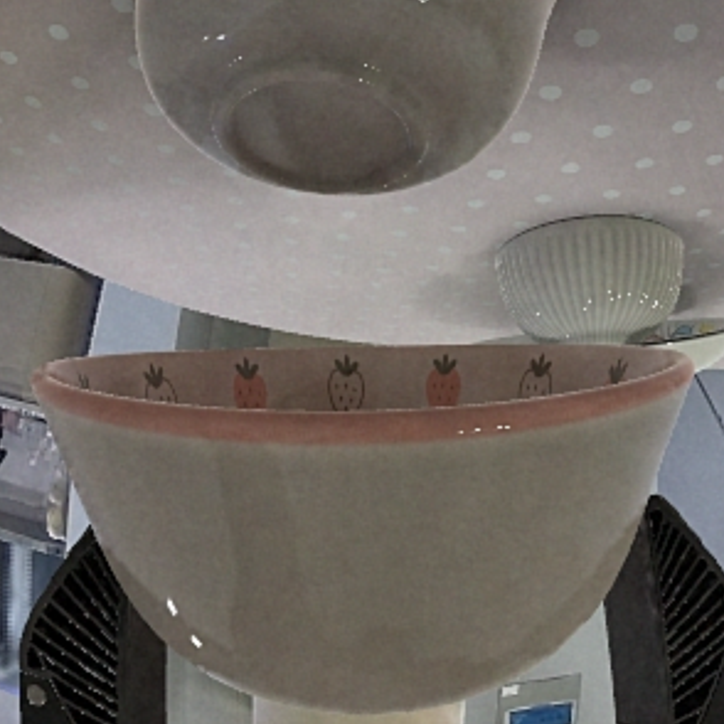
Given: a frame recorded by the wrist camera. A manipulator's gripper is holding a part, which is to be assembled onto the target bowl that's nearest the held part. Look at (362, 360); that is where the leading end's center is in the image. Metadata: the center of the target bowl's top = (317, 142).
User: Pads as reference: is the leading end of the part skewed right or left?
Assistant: Left
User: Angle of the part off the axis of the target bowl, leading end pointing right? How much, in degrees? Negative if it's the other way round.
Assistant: -6.4
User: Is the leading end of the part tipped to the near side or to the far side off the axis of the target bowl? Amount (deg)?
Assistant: 15.2 deg to the near side
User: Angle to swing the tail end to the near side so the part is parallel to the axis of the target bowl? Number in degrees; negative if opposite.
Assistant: +15.2
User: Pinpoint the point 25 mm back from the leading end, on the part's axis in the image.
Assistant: (366, 479)
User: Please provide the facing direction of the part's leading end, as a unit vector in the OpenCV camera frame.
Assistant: [-0.02, -0.99, 0.12]
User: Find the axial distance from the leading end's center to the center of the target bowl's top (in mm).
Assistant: 48.1
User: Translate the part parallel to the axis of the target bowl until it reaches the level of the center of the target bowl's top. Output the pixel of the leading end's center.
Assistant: (378, 156)
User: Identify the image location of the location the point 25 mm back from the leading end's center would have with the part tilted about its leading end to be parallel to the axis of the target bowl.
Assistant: (354, 485)
